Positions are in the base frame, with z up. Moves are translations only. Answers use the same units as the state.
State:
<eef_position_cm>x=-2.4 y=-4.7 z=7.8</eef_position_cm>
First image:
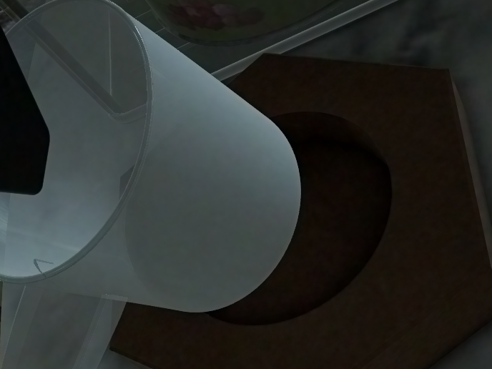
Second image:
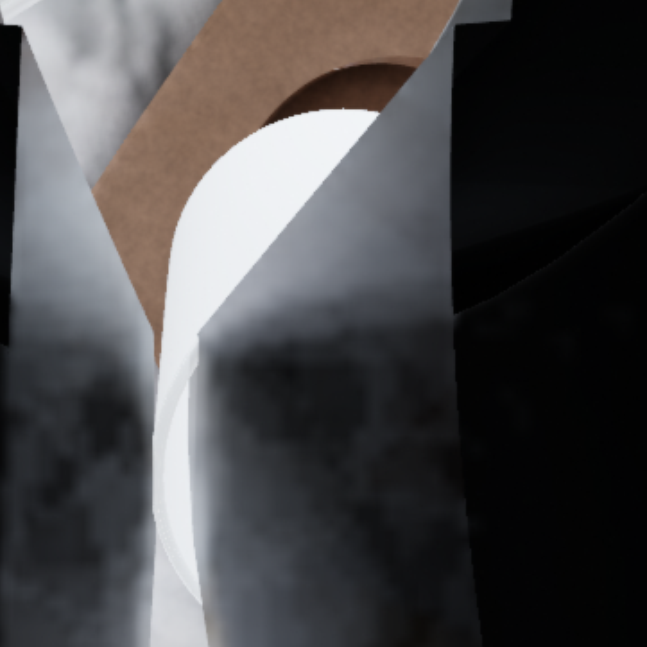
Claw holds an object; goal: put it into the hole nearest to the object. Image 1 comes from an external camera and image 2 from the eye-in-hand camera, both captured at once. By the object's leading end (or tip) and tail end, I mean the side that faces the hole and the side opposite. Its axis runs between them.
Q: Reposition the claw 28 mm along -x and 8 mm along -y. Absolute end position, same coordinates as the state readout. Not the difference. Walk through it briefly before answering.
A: Now at x=-2.4 y=-4.7 z=7.8
Move by x=-2.8 y=-0.8 z=0.0
x: -2.4 - 2.8 = -5.2
y: -4.7 - 0.8 = -5.5
z: 7.8 + 0.0 = 7.8
So: x=-5.2 y=-5.5 z=7.8
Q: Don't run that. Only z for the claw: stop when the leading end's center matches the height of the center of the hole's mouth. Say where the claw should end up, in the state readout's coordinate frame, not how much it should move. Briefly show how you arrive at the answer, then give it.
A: Now at x=-2.4 y=-4.7 z=7.8
Move by x=0.0 y=0.0 z=-0.6
x: -2.4 + 0.0 = -2.4
y: -4.7 + 0.0 = -4.7
z: 7.8 - 0.6 = 7.2
So: x=-2.4 y=-4.7 z=7.2
